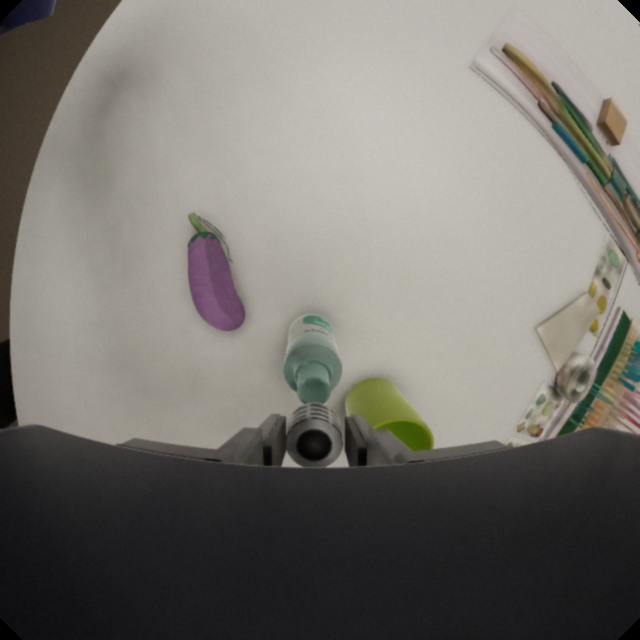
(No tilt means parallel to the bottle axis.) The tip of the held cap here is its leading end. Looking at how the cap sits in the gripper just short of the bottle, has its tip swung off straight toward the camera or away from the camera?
Its tip has swung 15° away from the camera.
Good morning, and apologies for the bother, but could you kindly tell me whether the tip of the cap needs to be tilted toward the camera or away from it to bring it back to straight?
Toward
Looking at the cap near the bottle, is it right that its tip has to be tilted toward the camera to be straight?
Yes
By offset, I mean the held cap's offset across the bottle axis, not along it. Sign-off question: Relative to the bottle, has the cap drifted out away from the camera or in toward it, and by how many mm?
Out away from the camera, 4.8 mm
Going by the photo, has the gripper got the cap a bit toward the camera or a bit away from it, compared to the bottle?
A bit away from the camera, 4.8 mm.
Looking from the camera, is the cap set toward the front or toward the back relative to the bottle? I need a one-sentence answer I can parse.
It is set toward the back.
